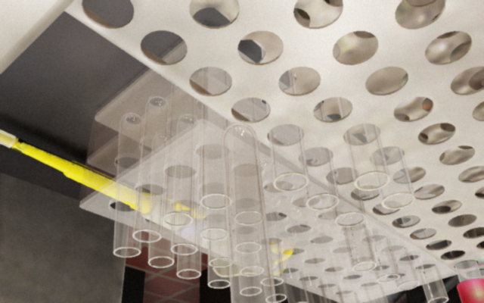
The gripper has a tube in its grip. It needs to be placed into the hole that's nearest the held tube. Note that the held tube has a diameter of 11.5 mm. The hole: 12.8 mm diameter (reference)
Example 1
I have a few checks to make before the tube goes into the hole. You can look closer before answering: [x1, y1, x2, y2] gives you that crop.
[140, 80, 330, 270]
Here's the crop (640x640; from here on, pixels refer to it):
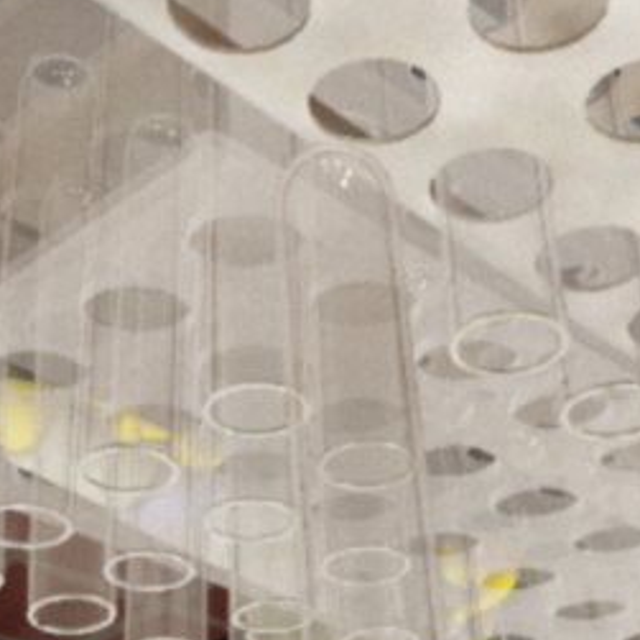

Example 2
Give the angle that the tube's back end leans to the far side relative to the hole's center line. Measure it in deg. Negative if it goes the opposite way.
0

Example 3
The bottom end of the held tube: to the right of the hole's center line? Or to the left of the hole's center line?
Left

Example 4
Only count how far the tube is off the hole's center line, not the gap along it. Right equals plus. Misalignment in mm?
-5 mm

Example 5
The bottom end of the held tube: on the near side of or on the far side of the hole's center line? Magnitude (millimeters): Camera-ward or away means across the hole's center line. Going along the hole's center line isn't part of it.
3 mm to the far side

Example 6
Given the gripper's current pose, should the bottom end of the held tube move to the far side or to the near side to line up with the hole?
Near side

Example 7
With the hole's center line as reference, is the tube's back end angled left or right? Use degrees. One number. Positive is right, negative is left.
2
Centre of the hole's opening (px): x=374, y=103
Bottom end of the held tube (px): x=329, y=155
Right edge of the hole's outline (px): x=441, y=99
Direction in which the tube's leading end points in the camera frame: [-0.08, -0.81, 0.58]
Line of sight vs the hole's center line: 50 degrees

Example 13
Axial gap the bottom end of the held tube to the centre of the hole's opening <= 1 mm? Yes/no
No
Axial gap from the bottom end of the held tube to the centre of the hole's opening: 3 mm
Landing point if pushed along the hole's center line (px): x=328, y=127
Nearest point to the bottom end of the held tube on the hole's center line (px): x=376, y=130
